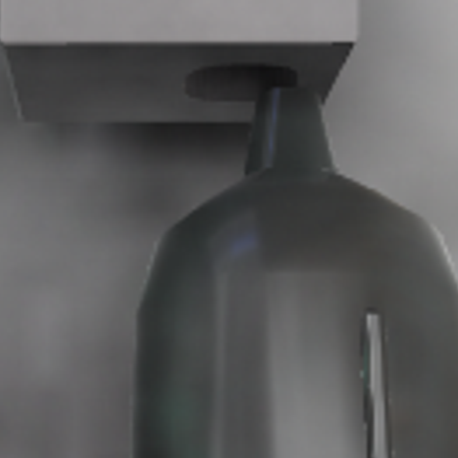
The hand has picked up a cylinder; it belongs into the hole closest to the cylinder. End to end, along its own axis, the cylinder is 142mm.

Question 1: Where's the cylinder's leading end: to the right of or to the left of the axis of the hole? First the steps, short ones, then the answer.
Leading end at (286, 103), hole at (241, 83)
Gap along the axis ≈ 4.0 mm
Pushed straight in, it lands at (286, 77)
Its miss has a component of 45.1 px to the right
Scale that way ≈ 6.73 px/mm
Offset = 45.1 / 6.73 = 6.7 mm
=> right
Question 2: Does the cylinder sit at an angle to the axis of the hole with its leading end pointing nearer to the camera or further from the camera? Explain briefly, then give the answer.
If it were straight, the cylinder would be seen about 72° from end-on
It's seen about 59° from end-on
Its rear end leans 72 - 59 = 13° nearer to the camera, so its leading end points further from the camera
=> further
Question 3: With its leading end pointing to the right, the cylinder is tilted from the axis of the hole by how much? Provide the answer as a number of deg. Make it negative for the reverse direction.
-2
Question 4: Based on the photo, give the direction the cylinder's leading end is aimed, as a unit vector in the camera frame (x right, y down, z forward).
[0.03, -0.96, 0.29]
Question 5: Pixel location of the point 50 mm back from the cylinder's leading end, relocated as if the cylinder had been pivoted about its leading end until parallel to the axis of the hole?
(285, 438)
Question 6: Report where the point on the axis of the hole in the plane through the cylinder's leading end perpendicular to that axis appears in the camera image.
(241, 109)
